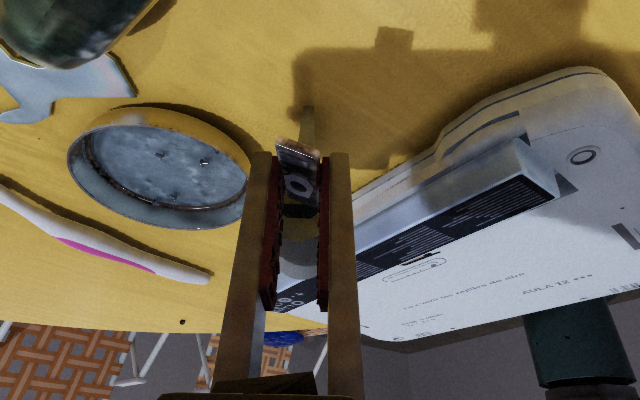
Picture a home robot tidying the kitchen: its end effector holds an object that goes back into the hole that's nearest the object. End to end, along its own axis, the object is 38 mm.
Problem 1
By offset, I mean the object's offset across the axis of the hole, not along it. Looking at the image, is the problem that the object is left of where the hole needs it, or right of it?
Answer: It's right of it.

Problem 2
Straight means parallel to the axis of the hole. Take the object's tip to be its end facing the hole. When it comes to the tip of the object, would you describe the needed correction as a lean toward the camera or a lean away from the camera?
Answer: Toward

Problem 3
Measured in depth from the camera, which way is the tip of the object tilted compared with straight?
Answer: Away from the camera

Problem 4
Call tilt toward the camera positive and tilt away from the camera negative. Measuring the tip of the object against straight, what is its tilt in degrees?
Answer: -13°
